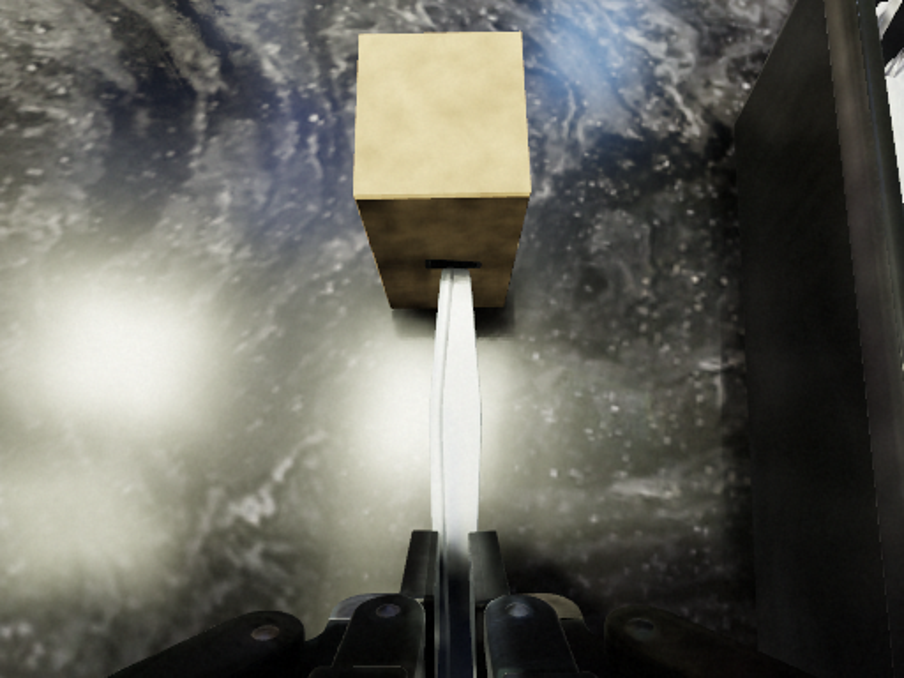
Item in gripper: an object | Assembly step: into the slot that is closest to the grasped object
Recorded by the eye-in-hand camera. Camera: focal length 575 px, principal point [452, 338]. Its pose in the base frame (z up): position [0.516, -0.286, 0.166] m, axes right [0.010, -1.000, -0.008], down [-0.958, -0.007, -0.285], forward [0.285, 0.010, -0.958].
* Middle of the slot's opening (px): [453, 264]
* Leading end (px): [455, 268]
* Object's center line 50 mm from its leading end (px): [454, 470]
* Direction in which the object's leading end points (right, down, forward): [0.01, -0.99, 0.13]
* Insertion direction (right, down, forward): [-0.02, -0.96, 0.29]
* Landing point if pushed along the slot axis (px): [455, 265]
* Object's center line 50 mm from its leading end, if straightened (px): [459, 471]

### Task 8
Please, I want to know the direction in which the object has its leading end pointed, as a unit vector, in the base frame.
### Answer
[0.99, 0.00, 0.15]

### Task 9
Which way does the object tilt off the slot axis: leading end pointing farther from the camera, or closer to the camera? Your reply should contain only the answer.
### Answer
Closer

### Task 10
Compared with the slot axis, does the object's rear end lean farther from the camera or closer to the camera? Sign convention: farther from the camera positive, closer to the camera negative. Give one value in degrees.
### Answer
+9

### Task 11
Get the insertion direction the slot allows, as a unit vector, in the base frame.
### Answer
[1.00, 0.03, 0.00]

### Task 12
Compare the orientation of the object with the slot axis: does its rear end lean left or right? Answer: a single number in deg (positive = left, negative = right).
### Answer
+1

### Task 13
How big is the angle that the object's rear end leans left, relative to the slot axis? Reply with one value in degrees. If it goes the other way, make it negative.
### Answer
+1
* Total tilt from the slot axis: 9°
